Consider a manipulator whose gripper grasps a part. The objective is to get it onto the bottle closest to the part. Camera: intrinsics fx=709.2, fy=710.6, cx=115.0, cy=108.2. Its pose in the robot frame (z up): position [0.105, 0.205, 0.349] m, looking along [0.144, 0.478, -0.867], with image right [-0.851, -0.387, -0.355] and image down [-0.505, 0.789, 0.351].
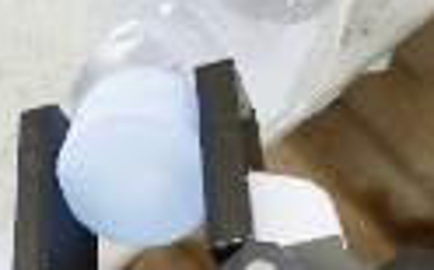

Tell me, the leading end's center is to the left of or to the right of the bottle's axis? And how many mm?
9.1 mm right
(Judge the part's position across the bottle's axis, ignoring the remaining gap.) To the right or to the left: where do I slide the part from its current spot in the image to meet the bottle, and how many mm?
To the left, 9.1 mm
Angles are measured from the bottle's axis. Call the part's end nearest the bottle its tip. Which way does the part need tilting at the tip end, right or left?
Right
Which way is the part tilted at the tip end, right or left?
Left
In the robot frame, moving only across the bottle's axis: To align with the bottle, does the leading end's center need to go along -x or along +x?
+x
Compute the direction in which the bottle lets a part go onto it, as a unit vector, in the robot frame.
[0.00, 0.00, -1.00]
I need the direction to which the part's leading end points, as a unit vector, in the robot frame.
[0.20, 0.04, -0.98]
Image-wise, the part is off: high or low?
Low
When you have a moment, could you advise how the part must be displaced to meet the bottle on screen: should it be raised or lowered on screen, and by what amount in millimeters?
Raised, 2.0 mm
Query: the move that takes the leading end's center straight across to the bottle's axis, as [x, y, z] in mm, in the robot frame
[9.1, 2.0, 0.0]
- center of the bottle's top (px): (119, 108)
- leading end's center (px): (148, 136)
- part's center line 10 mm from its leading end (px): (141, 159)
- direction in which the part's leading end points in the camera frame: [0.16, -0.42, 0.90]
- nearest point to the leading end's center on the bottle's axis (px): (106, 121)
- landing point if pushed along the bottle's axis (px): (159, 122)
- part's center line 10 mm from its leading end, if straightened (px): (131, 156)
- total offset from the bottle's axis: 9.3 mm
